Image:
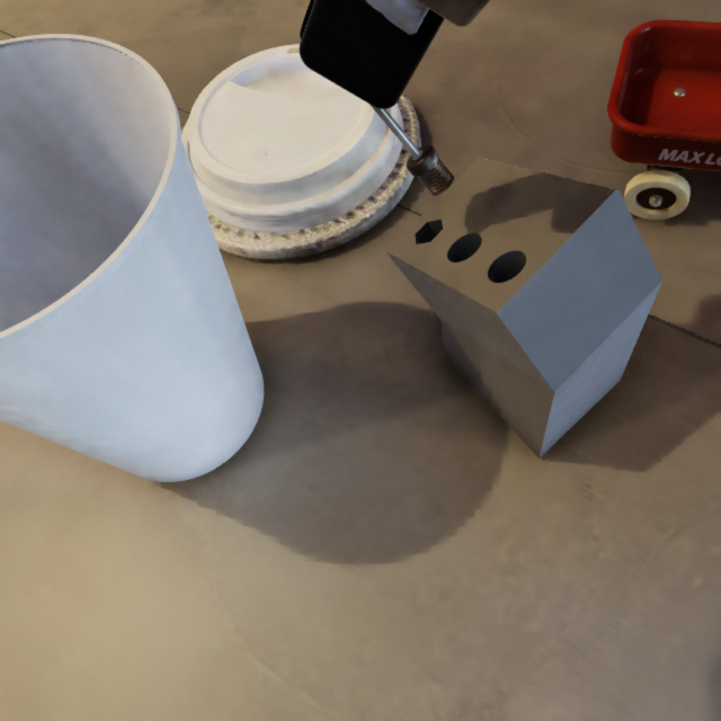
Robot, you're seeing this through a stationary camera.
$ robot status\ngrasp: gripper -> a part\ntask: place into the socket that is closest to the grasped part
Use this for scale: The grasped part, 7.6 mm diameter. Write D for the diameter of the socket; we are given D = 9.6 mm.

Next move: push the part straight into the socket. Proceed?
Not yet. Swing the part's back end 4 deg to the right and 4 deg toward the viewer, pivoting on its leading end. Shift the part 4.3 mm to the left and 2.7 mm toward the viewer. Then push it straight in.
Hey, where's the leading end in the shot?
(442, 185)
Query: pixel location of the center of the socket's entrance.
(464, 247)
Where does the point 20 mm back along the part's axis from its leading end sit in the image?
(389, 120)
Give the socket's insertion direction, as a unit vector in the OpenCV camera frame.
[0.58, 0.58, 0.57]
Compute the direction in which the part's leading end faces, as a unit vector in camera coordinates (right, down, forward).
[0.65, 0.58, 0.50]
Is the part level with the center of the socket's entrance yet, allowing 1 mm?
no
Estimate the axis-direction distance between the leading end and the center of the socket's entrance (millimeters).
16.0 mm
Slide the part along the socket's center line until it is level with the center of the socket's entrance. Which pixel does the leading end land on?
(475, 232)
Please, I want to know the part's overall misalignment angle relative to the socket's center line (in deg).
6 deg
